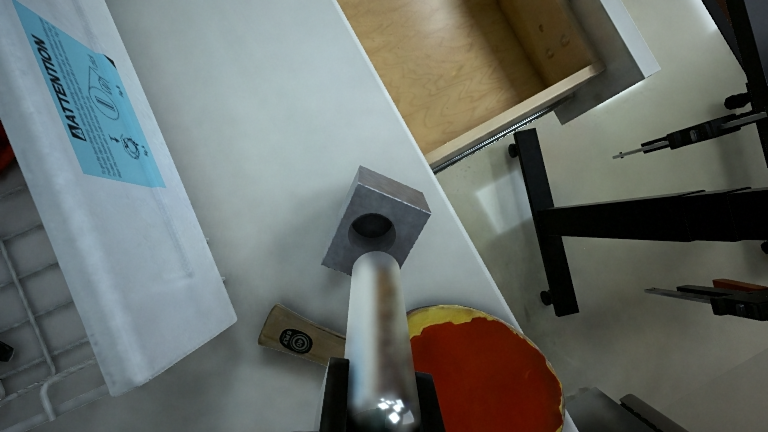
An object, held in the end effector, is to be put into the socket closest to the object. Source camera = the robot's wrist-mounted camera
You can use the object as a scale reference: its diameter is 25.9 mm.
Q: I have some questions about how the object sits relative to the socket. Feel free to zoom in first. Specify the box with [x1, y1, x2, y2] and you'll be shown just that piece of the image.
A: [270, 110, 560, 400]
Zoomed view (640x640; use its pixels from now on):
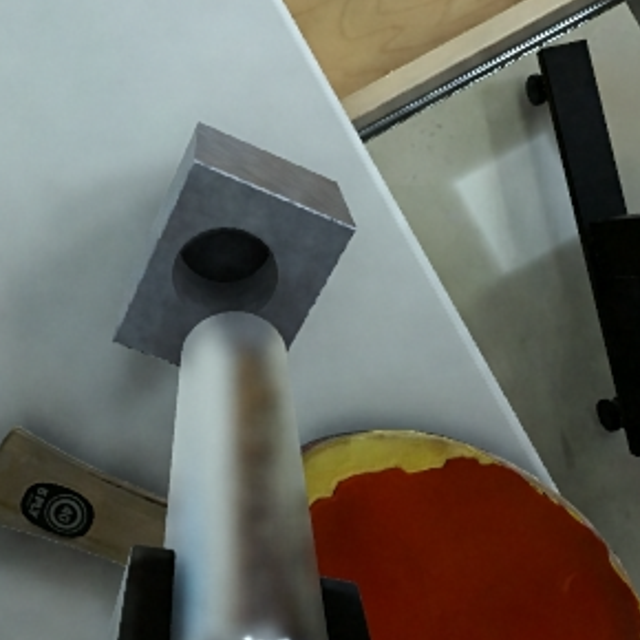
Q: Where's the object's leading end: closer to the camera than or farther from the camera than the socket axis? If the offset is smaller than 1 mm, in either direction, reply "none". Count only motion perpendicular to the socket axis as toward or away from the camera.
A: farther
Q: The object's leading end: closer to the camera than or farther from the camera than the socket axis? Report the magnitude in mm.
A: 12 mm farther
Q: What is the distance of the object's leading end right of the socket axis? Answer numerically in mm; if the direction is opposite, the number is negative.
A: 2
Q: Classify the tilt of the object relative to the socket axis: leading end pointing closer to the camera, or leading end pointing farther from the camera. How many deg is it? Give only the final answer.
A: 1° closer
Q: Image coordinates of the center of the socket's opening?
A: [225, 276]
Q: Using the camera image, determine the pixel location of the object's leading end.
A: [234, 353]
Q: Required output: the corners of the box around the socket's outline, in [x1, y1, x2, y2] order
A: [172, 227, 277, 322]
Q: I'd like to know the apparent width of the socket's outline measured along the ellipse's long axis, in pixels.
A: 106
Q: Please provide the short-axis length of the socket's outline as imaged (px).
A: 94
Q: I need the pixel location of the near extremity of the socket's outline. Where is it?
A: [224, 227]
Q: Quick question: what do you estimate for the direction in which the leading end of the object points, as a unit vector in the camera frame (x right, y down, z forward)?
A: [-0.04, -0.41, 0.91]
